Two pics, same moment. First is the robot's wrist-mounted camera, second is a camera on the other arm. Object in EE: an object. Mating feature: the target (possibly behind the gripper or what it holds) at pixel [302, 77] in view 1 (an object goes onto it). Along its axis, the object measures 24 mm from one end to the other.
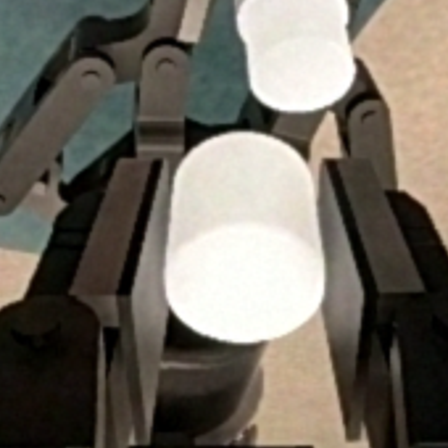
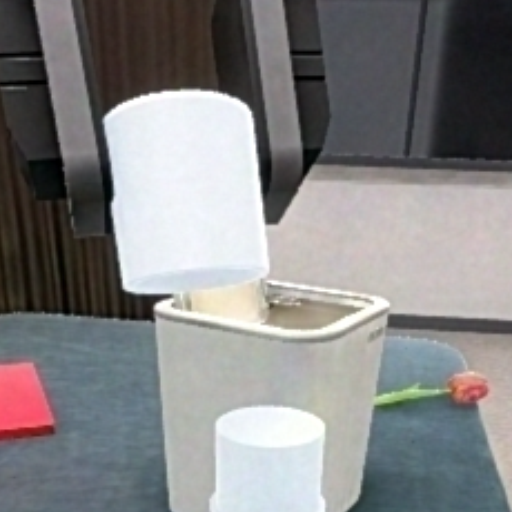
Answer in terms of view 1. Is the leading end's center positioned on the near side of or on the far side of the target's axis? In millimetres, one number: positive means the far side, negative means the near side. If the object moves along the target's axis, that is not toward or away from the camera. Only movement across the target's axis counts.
-1.6

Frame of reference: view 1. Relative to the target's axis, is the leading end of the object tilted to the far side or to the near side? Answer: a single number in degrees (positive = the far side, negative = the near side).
20

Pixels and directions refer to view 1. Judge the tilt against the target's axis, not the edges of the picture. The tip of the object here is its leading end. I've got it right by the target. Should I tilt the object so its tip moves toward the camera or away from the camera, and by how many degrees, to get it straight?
Tip toward the camera, 20°

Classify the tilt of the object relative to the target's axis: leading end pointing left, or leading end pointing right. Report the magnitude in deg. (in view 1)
right, 1°
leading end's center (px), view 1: [243, 191]
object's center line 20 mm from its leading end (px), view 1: [244, 270]
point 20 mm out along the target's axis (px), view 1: [316, 161]
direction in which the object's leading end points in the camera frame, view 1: [-0.03, -0.60, 0.80]
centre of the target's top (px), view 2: [270, 424]
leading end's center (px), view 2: [197, 281]
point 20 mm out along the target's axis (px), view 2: [274, 314]
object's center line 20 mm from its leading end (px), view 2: [179, 148]
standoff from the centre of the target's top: 25.7 mm
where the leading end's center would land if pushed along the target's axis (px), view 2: [199, 429]
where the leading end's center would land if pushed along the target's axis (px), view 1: [233, 80]

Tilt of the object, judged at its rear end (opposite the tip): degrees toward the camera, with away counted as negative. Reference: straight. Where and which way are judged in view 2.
-19°

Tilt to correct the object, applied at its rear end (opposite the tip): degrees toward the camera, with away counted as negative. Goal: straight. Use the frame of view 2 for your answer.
19°

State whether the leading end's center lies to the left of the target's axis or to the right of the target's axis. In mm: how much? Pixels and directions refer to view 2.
left, 12.8 mm

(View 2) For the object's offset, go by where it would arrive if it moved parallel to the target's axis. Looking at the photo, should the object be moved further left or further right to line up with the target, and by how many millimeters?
Further right, 12.8 mm
